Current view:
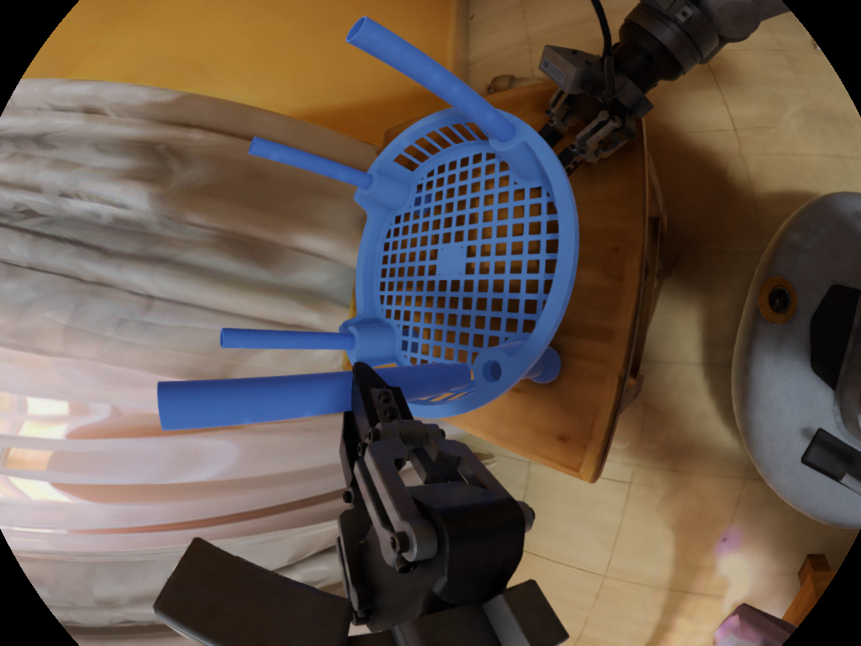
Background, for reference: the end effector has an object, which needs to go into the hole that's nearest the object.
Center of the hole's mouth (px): [491, 371]
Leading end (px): [462, 375]
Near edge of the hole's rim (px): [501, 370]
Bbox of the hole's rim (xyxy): [482, 359, 501, 382]
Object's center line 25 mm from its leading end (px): [436, 379]
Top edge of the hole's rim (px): [490, 359]
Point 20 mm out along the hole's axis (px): [477, 373]
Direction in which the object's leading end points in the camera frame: [0.74, 0.01, 0.67]
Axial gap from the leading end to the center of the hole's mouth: 4.5 cm
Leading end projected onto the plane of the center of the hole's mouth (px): [496, 370]
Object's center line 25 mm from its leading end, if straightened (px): [438, 377]
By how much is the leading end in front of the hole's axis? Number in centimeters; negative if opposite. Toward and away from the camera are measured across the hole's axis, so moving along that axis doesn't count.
0.5
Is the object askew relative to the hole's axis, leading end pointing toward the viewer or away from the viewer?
Toward
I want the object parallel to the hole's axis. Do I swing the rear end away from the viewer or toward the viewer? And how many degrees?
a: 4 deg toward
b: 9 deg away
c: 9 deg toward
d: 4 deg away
a
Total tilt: 4 deg
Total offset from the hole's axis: 0.5 cm
